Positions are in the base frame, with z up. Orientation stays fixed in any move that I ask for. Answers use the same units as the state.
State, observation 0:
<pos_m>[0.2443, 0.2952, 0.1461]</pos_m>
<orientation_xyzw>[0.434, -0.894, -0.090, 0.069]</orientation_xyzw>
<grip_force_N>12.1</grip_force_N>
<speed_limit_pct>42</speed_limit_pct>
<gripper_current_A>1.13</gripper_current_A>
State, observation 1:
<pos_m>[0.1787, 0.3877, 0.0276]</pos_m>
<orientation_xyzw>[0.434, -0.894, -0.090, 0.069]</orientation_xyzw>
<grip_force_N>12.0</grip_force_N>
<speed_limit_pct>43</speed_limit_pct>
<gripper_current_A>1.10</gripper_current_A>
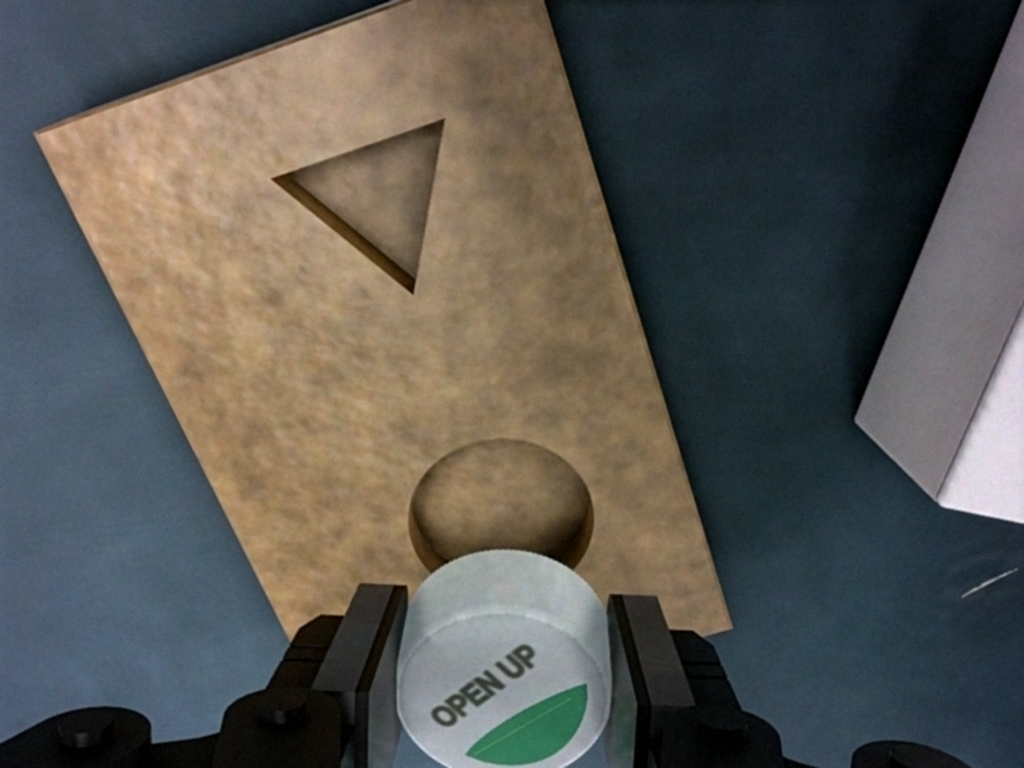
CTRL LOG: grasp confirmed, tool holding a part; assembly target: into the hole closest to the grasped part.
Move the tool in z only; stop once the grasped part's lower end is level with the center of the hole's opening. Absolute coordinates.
[0.1787, 0.3877, -0.0053]
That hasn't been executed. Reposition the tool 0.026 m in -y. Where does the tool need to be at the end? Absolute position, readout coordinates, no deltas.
[0.1787, 0.3617, 0.0276]
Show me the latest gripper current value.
1.10 A
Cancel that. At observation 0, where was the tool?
[0.2443, 0.2952, 0.1461]
